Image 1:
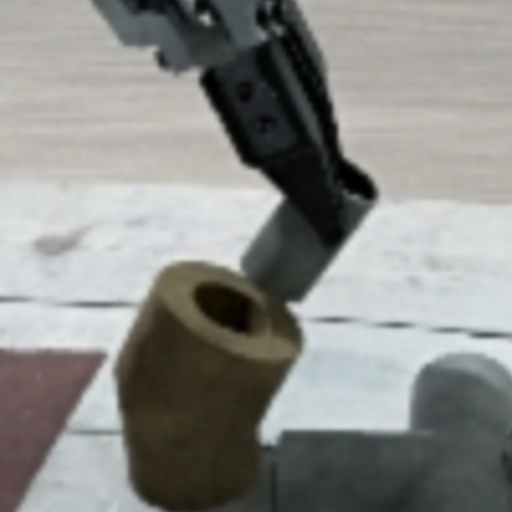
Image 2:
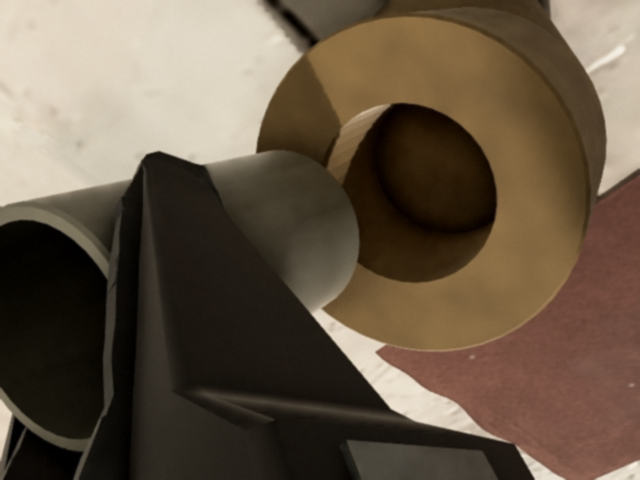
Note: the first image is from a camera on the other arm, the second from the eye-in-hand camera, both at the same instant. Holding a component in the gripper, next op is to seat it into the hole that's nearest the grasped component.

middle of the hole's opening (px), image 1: [232, 308]
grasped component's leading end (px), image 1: [272, 278]
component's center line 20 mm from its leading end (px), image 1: [310, 225]
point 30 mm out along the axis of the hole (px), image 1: [280, 220]
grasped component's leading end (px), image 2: [285, 232]
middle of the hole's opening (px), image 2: [402, 196]
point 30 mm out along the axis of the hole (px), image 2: [296, 283]
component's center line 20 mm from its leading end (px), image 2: [187, 273]
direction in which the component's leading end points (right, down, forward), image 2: [0.47, -0.22, 0.85]
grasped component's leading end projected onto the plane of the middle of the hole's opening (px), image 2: [311, 215]
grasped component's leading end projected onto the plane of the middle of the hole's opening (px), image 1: [260, 300]

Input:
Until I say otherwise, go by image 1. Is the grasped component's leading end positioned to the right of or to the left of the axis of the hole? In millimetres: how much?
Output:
right, 6 mm

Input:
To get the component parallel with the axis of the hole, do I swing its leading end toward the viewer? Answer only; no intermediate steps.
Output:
yes

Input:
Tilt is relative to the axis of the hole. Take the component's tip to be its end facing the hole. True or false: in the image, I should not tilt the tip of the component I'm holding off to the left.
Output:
True

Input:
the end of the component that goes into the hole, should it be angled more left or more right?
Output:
right

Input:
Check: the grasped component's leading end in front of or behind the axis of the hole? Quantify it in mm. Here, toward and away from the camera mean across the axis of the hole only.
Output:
behind, 13 mm

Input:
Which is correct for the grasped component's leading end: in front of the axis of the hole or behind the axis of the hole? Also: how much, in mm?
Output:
behind, 13 mm

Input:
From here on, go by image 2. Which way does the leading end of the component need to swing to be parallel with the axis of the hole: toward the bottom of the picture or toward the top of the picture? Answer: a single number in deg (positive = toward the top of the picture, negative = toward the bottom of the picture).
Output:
5.4

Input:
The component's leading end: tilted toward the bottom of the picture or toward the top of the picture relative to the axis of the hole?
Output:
down

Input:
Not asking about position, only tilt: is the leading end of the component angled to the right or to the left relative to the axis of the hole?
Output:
right

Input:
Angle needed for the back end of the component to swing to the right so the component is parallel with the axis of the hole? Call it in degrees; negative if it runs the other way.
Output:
2.6
